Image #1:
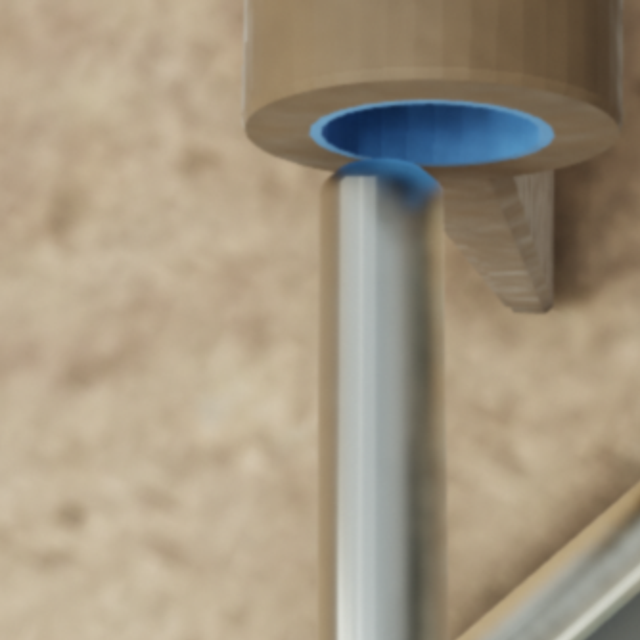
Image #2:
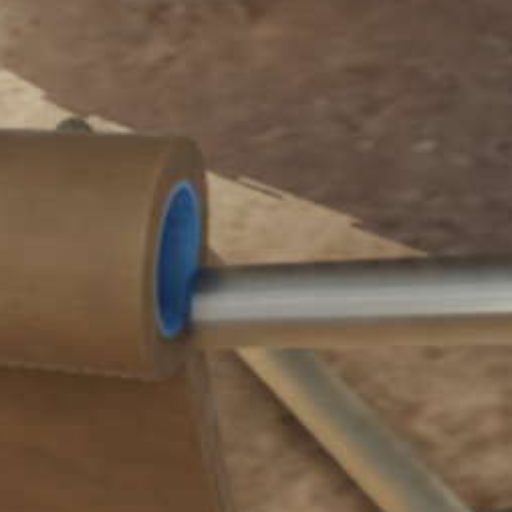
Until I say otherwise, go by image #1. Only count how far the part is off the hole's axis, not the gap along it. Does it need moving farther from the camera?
No.
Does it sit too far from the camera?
Yes.
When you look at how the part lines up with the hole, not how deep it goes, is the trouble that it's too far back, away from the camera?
Yes
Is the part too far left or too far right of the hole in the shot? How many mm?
Left, 3.0 mm
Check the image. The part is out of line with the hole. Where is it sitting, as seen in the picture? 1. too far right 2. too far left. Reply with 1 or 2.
2
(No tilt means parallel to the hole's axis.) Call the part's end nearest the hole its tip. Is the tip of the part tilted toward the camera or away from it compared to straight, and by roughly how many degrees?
Away from the camera, 8°
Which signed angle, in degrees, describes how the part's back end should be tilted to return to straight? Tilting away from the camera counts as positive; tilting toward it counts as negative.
+8°
